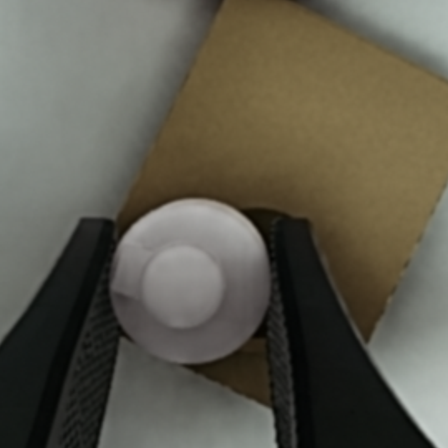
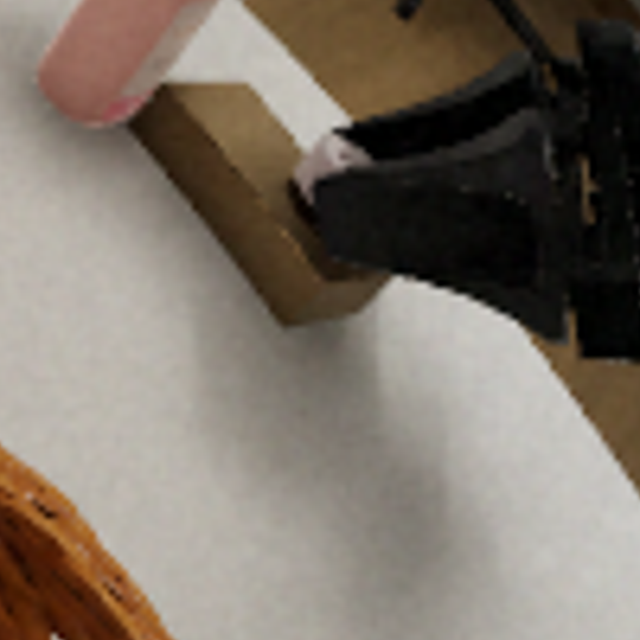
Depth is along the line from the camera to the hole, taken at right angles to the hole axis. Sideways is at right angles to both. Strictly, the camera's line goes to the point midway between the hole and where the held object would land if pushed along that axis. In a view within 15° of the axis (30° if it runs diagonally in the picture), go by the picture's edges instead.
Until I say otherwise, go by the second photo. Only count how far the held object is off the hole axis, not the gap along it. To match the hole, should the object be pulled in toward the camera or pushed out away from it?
Pushed out
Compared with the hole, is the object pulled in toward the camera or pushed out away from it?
Pulled in
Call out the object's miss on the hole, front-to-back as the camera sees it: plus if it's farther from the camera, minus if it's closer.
-10.8 mm
